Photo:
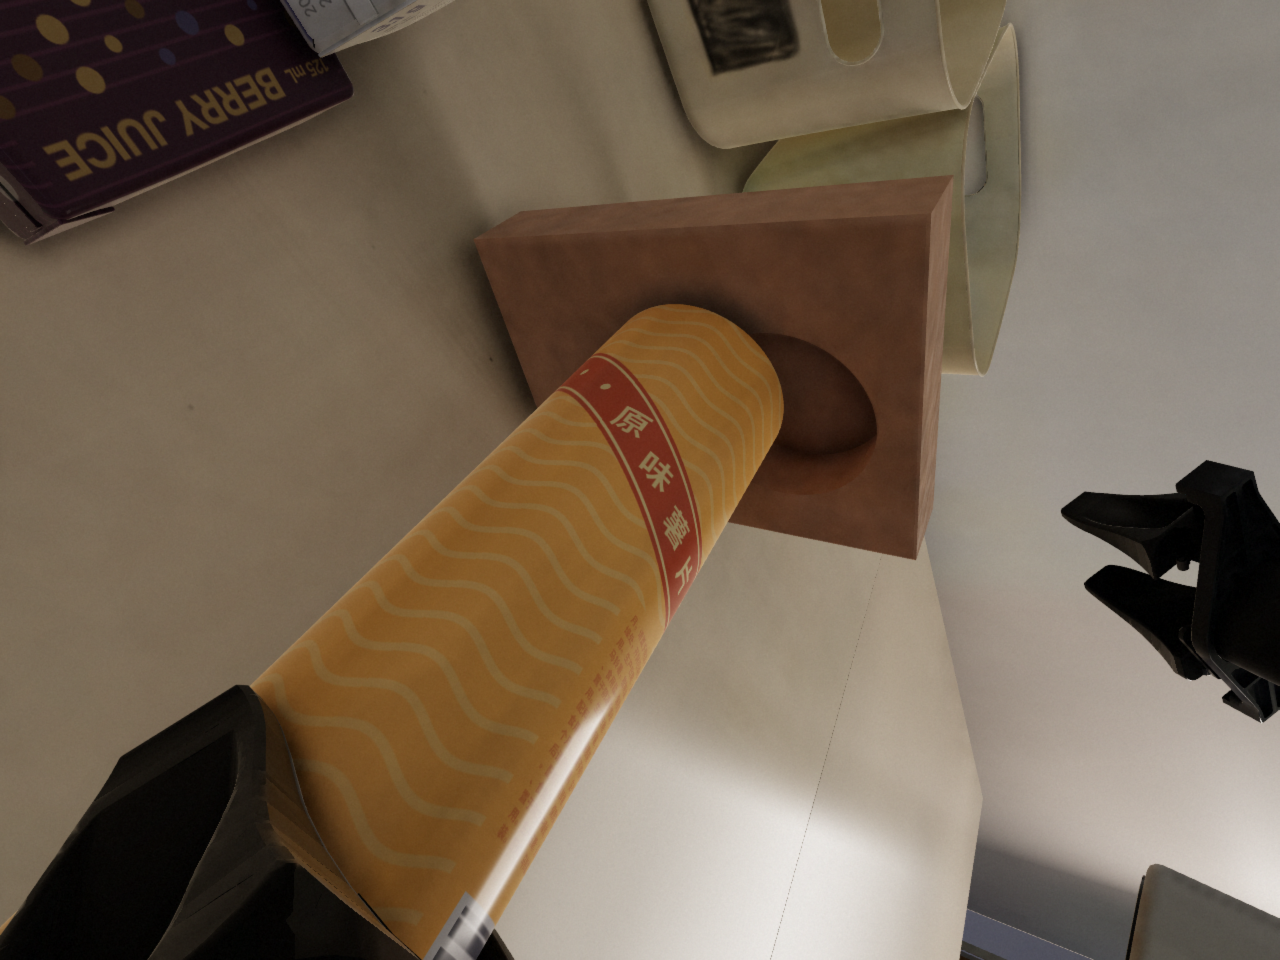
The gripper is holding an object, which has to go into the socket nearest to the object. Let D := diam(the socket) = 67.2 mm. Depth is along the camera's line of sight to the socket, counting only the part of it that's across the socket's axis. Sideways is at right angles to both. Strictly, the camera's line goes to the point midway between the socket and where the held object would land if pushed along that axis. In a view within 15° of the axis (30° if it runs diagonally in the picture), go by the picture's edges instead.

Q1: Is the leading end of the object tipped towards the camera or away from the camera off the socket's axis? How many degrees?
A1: 1° away
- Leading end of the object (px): (692, 392)
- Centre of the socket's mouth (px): (777, 420)
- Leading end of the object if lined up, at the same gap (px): (769, 433)
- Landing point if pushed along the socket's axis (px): (701, 380)
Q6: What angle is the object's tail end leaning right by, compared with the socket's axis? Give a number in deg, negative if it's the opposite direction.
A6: +1
